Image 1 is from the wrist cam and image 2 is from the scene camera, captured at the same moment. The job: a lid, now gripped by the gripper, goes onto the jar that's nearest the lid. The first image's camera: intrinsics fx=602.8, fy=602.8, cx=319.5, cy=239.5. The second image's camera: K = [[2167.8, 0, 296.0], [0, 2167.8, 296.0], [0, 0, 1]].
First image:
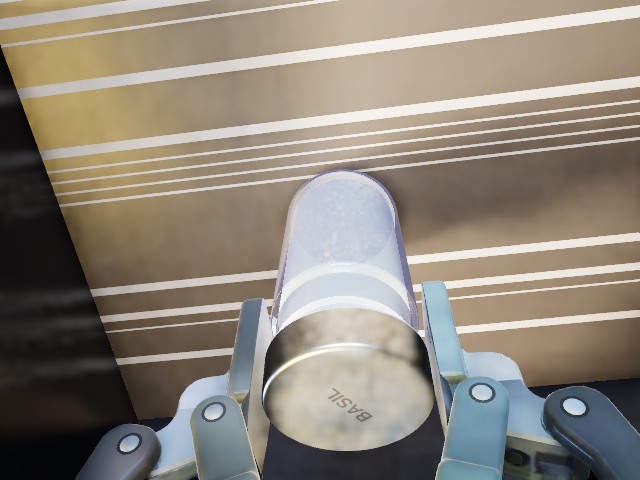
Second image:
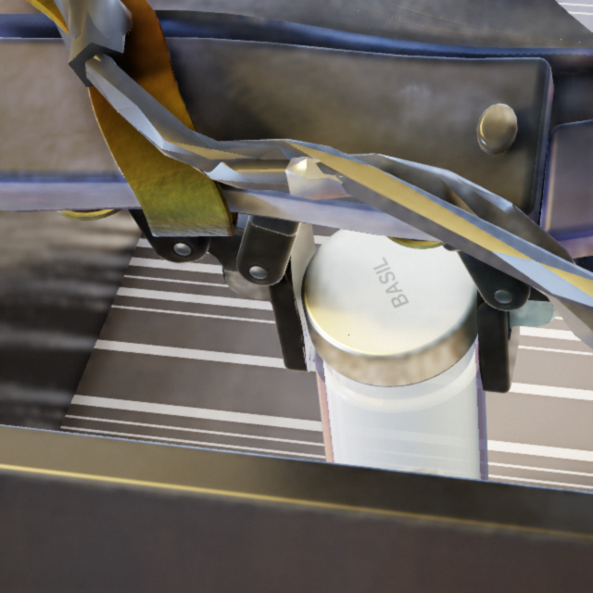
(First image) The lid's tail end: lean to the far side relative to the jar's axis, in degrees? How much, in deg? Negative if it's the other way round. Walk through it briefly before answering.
If it were straight, the lid would be seen about 39° from end-on
It's seen about 51° from end-on
Its tail end leans 51 - 39 = 12° to the far side, so its leading end points to the near side
Answer: 12
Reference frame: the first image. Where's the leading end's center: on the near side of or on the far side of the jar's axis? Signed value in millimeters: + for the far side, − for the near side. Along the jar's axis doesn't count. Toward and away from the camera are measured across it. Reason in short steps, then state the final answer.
The first image: leading end at (346, 362), jar at (344, 329)
The second image: leading end at (395, 314), jar at (398, 345)
Let g be the gap along the axis, d the offset away from the first image's camera, and s the offset to the right in the first image
s ≈ 0.4 mm
In the first image it looks 9.0 mm out along the axis: 0.59 g + 0.81 d = 9.0
In the second image it looks 7.8 mm out along the axis: 0.71 g - 0.66 d - 0.24 s = 7.8
Solving: g = 12.8 mm, d = 1.8 mm
Answer: 1.8
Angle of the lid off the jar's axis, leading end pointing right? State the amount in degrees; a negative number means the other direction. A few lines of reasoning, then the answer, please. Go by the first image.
Leading end at (346, 362)
10 mm back along its center line: (347, 392)
If it were straight, that would be at (347, 387)
The difference has a component of 0.4 px right
At about 3.83 px/mm, that's 0.4 / 3.83 = 0.1 mm
Its tail end leans asin(0.1 / 10) = 1° that way, so its leading end points left
Answer: -1
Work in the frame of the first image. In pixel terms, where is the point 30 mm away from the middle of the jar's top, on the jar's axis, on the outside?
(345, 402)
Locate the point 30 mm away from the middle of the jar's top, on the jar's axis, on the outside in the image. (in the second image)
(391, 259)
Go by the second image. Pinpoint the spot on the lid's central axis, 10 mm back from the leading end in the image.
(391, 291)
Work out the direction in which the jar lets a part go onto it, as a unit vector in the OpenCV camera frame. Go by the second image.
[0.09, 0.73, 0.68]
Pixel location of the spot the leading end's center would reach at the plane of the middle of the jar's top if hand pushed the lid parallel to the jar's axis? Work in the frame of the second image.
(397, 350)
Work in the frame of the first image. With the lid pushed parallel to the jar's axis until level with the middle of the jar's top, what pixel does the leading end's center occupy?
(345, 334)
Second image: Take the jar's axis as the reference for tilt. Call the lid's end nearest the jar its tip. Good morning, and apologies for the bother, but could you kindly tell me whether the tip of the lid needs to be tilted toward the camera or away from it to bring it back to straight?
Toward
